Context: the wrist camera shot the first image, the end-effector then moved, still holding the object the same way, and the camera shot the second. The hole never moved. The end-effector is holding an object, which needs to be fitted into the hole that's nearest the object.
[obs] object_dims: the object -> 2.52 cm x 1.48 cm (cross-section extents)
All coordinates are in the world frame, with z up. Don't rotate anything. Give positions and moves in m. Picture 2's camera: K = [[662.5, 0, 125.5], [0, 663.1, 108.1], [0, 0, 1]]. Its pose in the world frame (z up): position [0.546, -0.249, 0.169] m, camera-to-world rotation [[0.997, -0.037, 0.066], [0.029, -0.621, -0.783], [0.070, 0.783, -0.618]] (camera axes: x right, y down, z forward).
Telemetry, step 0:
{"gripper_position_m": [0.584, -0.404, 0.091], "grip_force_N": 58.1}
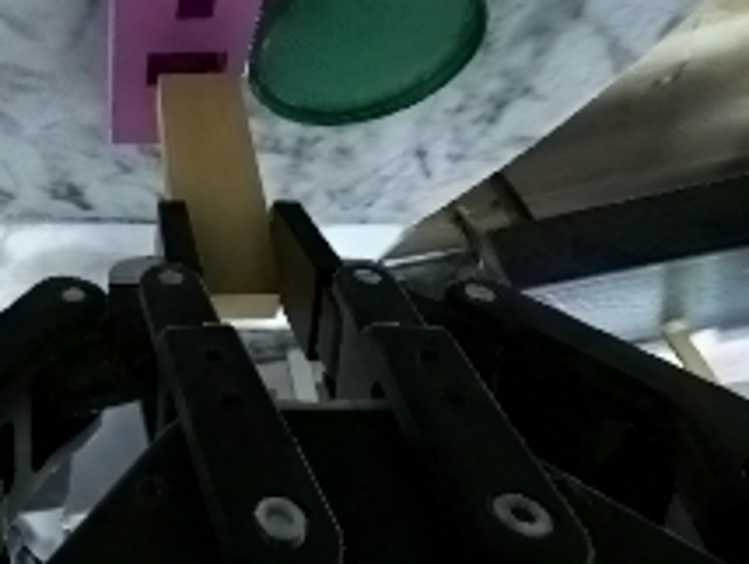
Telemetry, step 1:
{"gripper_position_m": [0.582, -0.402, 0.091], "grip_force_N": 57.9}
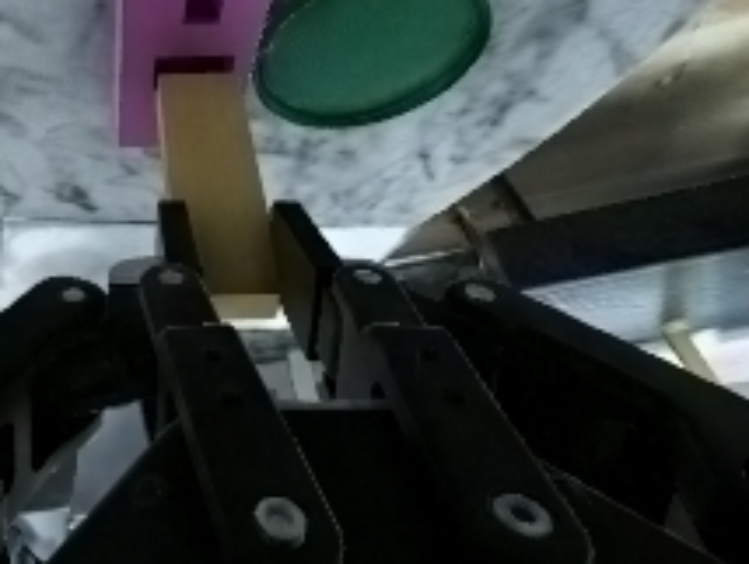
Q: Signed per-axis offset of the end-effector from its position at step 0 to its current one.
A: [-0.002, 0.002, 0.000]
